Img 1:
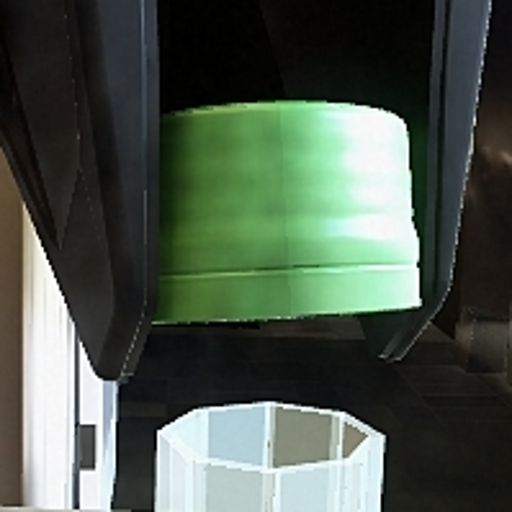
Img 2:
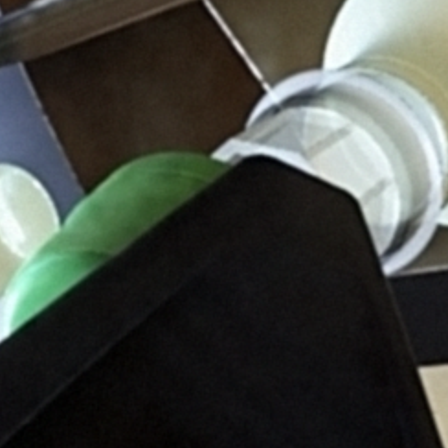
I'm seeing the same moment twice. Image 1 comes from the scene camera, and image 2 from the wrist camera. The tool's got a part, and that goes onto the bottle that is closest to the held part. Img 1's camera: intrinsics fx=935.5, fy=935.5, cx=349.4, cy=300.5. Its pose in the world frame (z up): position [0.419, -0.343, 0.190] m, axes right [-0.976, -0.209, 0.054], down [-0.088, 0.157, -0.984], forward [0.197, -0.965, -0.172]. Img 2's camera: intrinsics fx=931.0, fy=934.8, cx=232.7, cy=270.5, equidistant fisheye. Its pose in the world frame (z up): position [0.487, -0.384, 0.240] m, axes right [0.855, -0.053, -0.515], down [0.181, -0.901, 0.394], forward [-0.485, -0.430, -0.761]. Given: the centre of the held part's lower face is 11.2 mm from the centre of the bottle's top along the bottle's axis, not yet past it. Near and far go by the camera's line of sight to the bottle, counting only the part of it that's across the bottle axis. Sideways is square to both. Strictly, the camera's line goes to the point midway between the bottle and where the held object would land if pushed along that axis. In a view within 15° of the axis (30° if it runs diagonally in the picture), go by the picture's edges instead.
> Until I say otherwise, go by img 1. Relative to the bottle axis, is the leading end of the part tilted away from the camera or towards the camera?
towards
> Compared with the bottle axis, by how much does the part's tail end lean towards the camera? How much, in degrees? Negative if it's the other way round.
-9
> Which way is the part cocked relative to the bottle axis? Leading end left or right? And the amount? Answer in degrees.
5° right
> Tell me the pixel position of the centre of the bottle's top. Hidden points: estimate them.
[272, 433]
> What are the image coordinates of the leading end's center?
[276, 313]
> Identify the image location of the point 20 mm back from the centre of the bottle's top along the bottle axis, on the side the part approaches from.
[281, 215]
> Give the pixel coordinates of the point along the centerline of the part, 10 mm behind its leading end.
[270, 201]
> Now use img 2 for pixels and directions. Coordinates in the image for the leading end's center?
[204, 274]
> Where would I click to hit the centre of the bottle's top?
[262, 233]
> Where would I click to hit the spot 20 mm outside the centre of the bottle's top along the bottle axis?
[150, 316]
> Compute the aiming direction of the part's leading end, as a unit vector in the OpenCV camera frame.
[0.39, -0.53, 0.76]
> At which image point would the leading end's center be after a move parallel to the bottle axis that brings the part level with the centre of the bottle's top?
[262, 231]
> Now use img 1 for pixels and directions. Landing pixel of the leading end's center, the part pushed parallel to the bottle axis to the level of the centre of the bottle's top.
[271, 434]
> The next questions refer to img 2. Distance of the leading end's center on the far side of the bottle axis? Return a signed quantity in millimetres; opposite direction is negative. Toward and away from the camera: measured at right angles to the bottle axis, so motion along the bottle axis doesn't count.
-0.2
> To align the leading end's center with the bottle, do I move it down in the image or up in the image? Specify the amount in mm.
0.2 mm down
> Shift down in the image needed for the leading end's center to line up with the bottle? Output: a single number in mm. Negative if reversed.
0.2
